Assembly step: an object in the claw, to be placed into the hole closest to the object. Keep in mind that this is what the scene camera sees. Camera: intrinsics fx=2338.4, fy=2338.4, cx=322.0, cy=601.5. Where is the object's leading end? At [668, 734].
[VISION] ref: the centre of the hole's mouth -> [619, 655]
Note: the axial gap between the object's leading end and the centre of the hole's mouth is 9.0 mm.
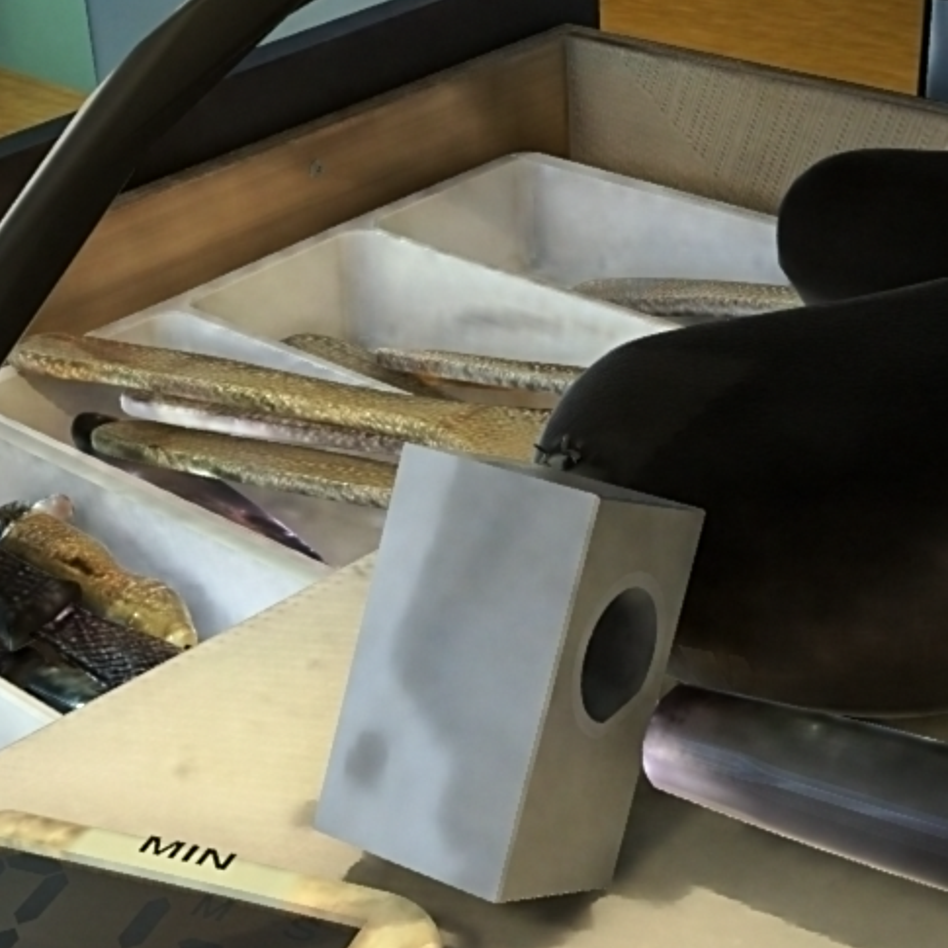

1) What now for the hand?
Swing the object's rear end 2° down in the image, pivoting on its leading end. Move the object 8.6 mm up in the image and 4.5 mm toward the camera. Then slide it straight in.

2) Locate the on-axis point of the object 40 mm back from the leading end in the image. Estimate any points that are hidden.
[928, 811]

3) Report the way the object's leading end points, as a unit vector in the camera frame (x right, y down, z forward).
[-0.78, -0.22, 0.59]

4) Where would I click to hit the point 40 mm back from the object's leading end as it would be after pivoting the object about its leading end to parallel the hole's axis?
[927, 821]

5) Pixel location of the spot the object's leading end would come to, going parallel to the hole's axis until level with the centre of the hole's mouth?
[614, 716]
